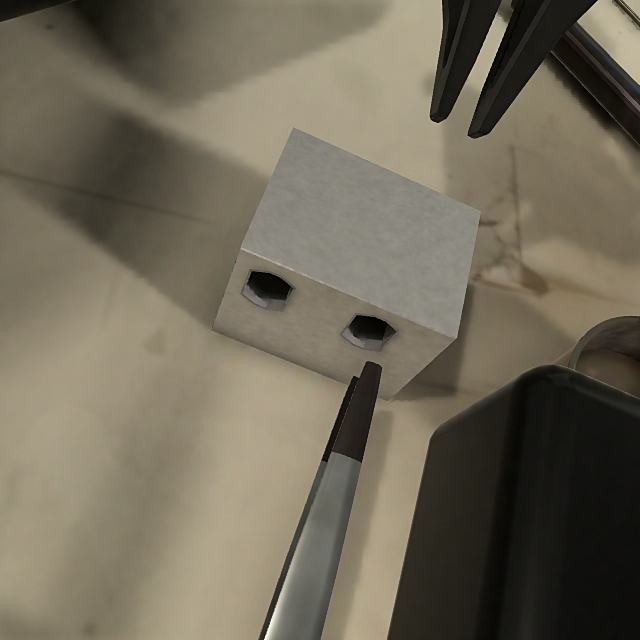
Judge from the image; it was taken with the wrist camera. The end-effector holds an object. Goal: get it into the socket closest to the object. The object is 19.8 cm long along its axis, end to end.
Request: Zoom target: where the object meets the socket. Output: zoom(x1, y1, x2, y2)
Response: zoom(260, 230, 520, 490)
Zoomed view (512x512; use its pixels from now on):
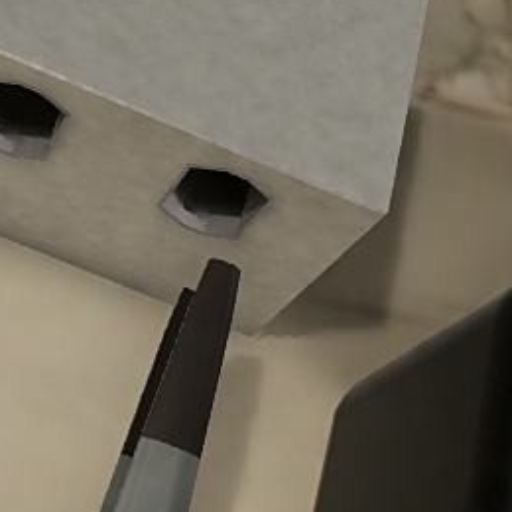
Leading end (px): (210, 280)
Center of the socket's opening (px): (214, 202)
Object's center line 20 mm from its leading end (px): (177, 395)
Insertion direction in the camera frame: [0.27, -0.81, 0.53]
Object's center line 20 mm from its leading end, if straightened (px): (180, 393)
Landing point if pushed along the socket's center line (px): (230, 207)

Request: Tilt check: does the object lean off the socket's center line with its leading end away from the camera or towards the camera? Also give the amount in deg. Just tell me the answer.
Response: 3° towards

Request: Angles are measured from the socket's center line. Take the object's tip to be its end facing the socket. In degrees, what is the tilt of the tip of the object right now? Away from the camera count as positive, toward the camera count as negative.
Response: -3°

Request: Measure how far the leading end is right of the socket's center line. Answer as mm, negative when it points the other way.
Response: +2.7
